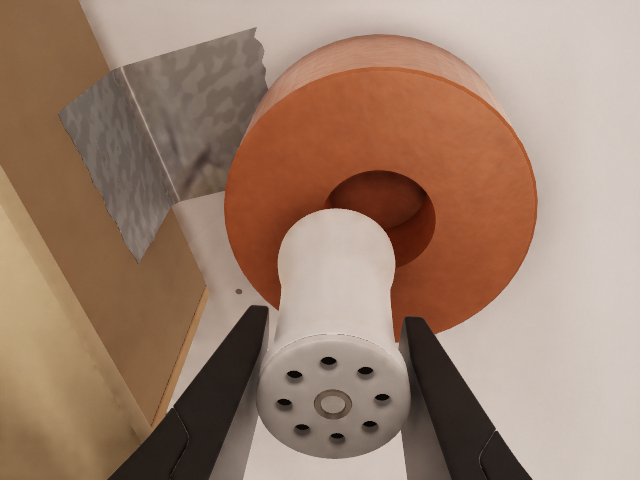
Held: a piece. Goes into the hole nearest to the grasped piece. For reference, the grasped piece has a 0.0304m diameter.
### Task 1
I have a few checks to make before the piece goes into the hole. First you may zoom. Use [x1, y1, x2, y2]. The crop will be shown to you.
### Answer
[170, 110, 540, 480]
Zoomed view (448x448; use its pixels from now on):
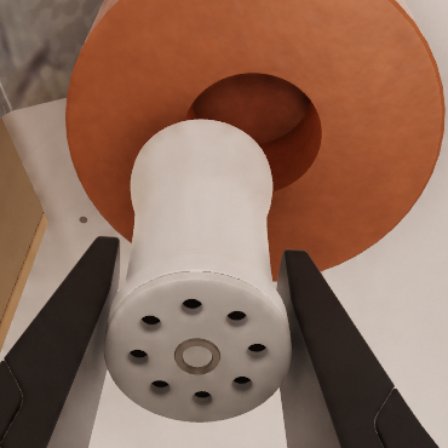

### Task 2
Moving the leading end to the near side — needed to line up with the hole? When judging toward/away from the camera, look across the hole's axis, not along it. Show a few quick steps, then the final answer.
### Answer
Leading end at (201, 179), hole at (251, 136)
Gap along the axis ≈ 13.5 mm
Pushed straight in, it lands at (203, 148)
Its miss has a component of 13.4 px to the far side
Scale that way ≈ 3.78 px/mm
Offset = 13.4 / 3.78 = 3.5 mm
So: Yes

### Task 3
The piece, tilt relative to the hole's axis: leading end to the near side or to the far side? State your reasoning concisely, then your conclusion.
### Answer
Leading end at (201, 179)
50 mm back along its center line: (197, 332)
If it were straight, that would be at (188, 340)
The difference has a component of 7.6 px to the near side
At about 4.63 px/mm, that's 7.6 / 4.63 = 1.6 mm
Its rear end leans asin(1.6 / 50) = 2° that way, so its leading end points to the far side
So: Far side

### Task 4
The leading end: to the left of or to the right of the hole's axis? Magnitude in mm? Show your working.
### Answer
Leading end at (201, 179), hole at (251, 136)
Gap along the axis ≈ 13.5 mm
Pushed straight in, it lands at (203, 148)
Its miss has a component of 47.4 px left
Scale that way ≈ 4.33 px/mm
Offset = 47.4 / 4.33 = 10.9 mm
So: 10.9 mm left
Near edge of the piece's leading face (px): (202, 116)
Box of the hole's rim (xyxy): [182, 73, 321, 194]
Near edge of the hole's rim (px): (254, 72)
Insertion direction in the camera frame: [0.06, -0.50, 0.86]
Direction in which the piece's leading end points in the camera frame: [0.03, -0.47, 0.88]
